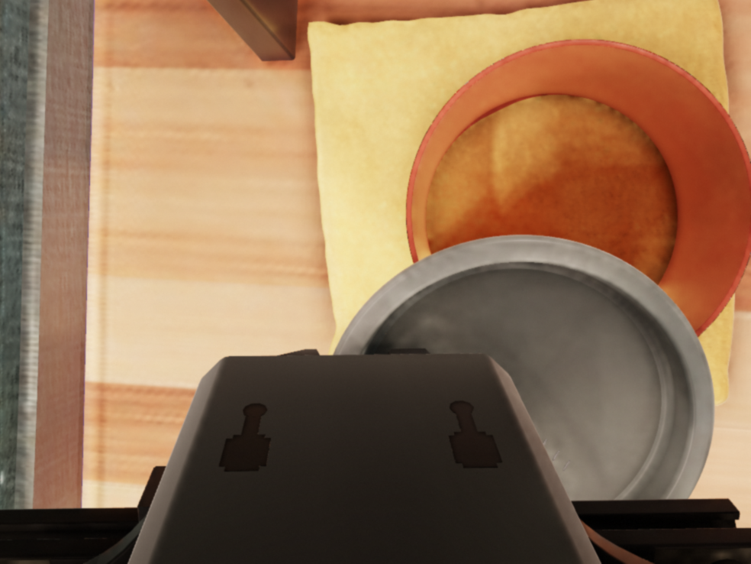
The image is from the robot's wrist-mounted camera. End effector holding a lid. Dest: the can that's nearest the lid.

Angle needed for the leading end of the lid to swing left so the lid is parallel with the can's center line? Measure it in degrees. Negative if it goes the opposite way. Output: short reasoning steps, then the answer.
Leading end at (509, 409)
10 mm back along its center line: (517, 436)
If it were straight, that would be at (512, 422)
The difference has a component of 4.7 px right
At about 6.16 px/mm, that's 4.7 / 6.16 = 0.8 mm
Its tail end leans asin(0.8 / 10) = 5° that way, so its leading end points left
Final answer: -5
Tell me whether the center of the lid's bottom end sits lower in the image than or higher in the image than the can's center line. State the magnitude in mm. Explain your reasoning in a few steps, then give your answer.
Leading end at (509, 409), can at (576, 212)
Gap along the axis ≈ 9.9 mm
Pushed straight in, it lands at (507, 398)
Its miss has a component of 186.6 px down in the image
Scale that way ≈ 5.32 px/mm
Offset = 186.6 / 5.32 = 35.1 mm
Final answer: lower, 35.1 mm
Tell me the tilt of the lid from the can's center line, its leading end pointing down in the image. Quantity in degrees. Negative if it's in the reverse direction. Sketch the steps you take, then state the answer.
Leading end at (509, 409)
10 mm back along its center line: (517, 436)
If it were straight, that would be at (512, 422)
The difference has a component of 14.5 px down in the image
At about 6.0 px/mm, that's 14.5 / 6.0 = 2.4 mm
Its tail end leans asin(2.4 / 10) = 14° that way, so its leading end points up in the image
Final answer: -14
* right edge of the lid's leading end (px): (670, 408)
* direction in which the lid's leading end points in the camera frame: [0.06, -0.29, 0.96]
